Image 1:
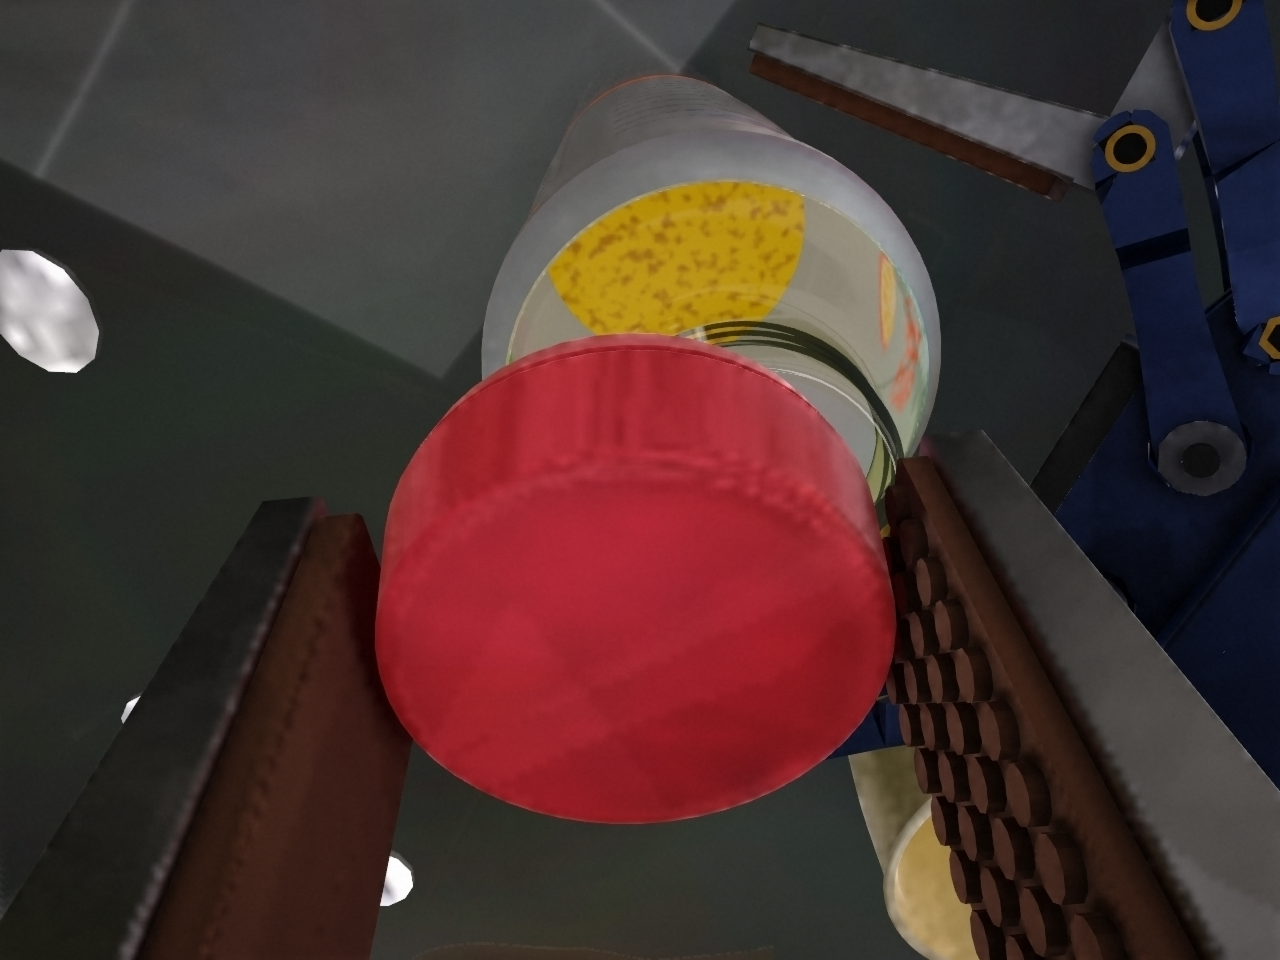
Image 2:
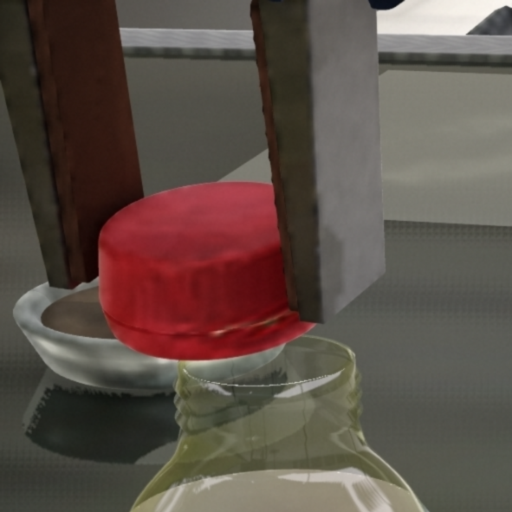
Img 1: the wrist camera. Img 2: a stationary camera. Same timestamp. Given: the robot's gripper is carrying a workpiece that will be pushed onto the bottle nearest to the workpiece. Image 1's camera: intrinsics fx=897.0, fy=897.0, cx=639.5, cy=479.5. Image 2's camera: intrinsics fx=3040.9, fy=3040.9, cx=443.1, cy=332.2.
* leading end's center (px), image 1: [630, 521]
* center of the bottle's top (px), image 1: [746, 514]
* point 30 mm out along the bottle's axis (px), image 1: [806, 744]
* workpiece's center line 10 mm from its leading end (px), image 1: [634, 600]
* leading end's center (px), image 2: [220, 317]
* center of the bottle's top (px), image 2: [266, 359]
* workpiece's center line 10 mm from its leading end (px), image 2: [213, 263]
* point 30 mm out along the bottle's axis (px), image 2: [257, 185]
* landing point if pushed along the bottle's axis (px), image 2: [222, 346]
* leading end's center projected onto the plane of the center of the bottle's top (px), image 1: [630, 493]
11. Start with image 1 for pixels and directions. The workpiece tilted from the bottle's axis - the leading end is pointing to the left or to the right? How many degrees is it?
0°
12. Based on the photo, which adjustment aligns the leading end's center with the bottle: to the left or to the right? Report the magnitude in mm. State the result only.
10.4 mm right
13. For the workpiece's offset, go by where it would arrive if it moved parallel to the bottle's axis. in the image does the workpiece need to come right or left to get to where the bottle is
right
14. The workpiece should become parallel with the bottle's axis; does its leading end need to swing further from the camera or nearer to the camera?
further
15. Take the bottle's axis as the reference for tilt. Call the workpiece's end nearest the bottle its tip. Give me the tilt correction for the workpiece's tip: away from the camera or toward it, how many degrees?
Away from the camera, 8°
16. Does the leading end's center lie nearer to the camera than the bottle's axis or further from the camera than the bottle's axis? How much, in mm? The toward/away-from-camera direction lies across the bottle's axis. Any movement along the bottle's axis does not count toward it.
3.9 mm nearer
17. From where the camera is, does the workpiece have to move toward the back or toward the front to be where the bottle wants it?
back
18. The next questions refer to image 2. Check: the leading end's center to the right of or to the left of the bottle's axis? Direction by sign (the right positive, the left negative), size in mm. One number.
-7.2
